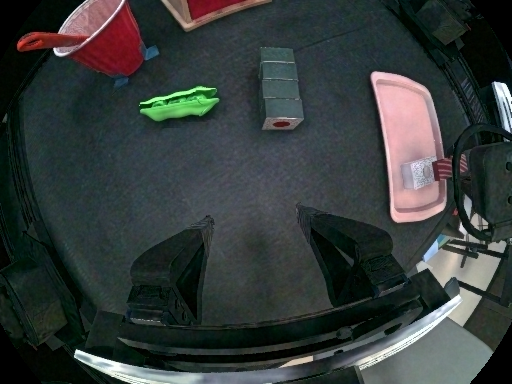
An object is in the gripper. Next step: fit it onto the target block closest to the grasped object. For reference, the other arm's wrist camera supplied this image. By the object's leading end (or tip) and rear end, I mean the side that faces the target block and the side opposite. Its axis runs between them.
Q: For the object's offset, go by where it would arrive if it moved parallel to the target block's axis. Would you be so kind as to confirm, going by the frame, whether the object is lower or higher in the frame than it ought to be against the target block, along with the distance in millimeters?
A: Higher, 5 mm
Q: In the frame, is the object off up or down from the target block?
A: up
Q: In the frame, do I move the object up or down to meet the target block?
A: down
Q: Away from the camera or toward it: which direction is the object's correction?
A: Toward the camera.
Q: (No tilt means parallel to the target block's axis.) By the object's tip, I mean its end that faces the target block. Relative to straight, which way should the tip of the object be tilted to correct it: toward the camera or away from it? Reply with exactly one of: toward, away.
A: toward
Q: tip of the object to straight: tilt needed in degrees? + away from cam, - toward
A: -7°
